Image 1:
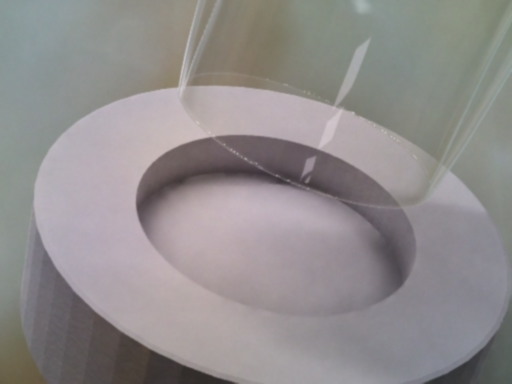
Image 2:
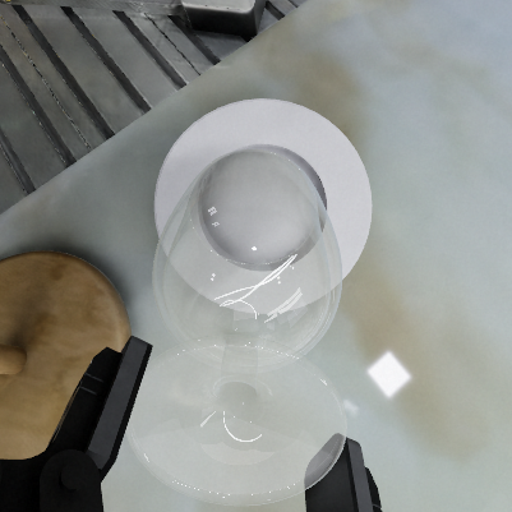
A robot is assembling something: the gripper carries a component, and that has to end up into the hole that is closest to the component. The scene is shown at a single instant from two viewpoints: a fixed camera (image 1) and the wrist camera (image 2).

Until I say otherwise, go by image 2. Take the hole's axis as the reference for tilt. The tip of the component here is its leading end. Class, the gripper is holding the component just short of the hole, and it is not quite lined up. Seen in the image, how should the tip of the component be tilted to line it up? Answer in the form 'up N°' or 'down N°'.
down 15°

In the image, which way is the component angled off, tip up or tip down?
Tip up

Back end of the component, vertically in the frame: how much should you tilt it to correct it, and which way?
15°, up

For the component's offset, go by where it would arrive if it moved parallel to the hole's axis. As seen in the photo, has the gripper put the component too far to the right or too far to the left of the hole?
It has put it too far to the left.

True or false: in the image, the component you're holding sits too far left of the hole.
True

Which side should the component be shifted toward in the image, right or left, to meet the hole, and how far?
Right, 5.2 mm

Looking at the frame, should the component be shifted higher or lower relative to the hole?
Lower

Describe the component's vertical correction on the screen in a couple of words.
Move it down
